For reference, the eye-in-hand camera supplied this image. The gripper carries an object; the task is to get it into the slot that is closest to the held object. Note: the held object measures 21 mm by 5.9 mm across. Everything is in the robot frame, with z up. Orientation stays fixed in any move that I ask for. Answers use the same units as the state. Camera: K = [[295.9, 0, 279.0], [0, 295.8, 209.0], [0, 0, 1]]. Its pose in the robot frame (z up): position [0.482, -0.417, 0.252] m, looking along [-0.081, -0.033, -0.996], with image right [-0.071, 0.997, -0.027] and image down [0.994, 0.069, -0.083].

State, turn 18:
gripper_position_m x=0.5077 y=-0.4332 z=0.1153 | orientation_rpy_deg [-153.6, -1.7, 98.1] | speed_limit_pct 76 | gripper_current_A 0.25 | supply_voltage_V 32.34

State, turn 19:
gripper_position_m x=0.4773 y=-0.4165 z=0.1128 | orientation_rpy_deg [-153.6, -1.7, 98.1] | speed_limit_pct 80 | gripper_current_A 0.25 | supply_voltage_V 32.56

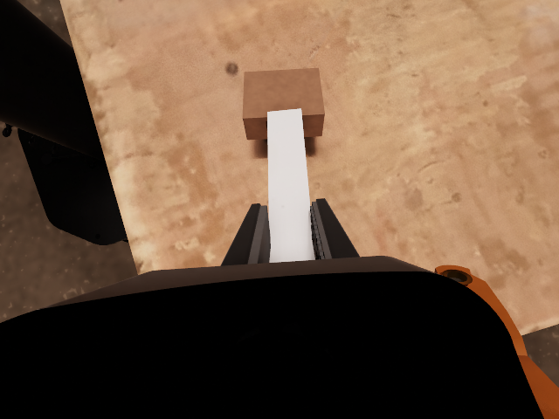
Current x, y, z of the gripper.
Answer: x=0.4773 y=-0.4165 z=0.1128

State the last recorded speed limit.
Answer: 80%

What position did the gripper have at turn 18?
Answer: x=0.5077 y=-0.4332 z=0.1153

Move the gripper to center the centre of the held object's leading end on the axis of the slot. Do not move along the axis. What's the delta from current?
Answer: x=0.0058 y=0.0005 z=-0.0138
